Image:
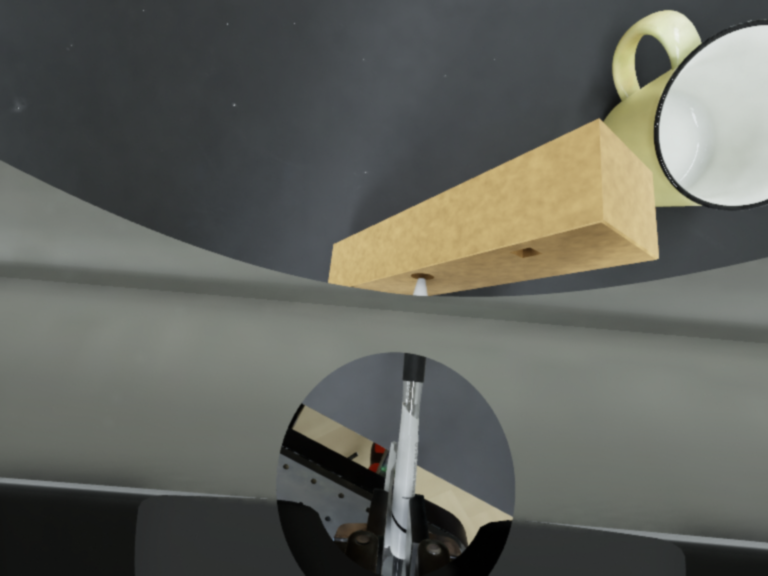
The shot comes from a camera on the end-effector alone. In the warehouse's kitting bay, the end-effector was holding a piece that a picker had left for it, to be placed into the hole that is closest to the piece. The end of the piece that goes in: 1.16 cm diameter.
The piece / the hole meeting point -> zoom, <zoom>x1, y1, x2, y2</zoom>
<zoom>380, 240, 480, 340</zoom>
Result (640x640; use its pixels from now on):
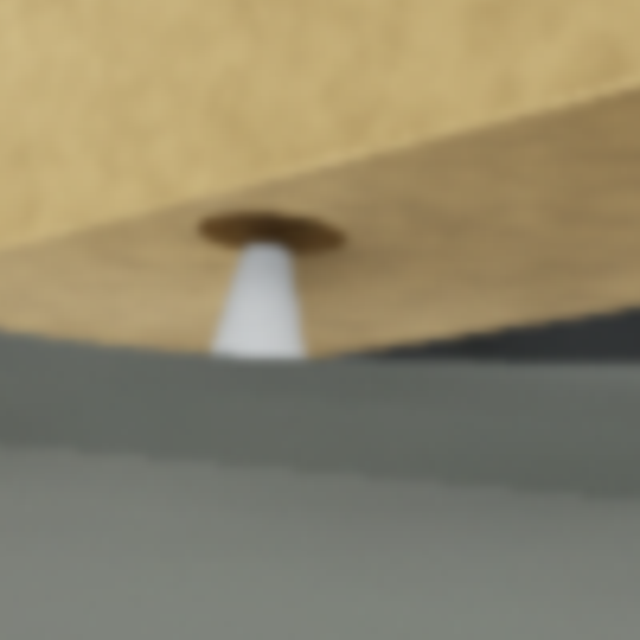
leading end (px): [266, 248]
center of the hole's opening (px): [271, 234]
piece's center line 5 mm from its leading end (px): [261, 307]
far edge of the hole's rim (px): [269, 253]
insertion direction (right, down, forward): [0.10, -0.97, 0.23]
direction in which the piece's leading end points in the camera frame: [0.10, -0.97, 0.21]
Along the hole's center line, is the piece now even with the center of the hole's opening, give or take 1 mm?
yes
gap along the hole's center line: 0.3 mm
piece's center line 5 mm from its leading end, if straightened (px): [262, 306]
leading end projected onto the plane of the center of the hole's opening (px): [267, 244]
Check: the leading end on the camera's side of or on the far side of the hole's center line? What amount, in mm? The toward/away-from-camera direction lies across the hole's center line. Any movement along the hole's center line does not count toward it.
3.4 mm to the far side
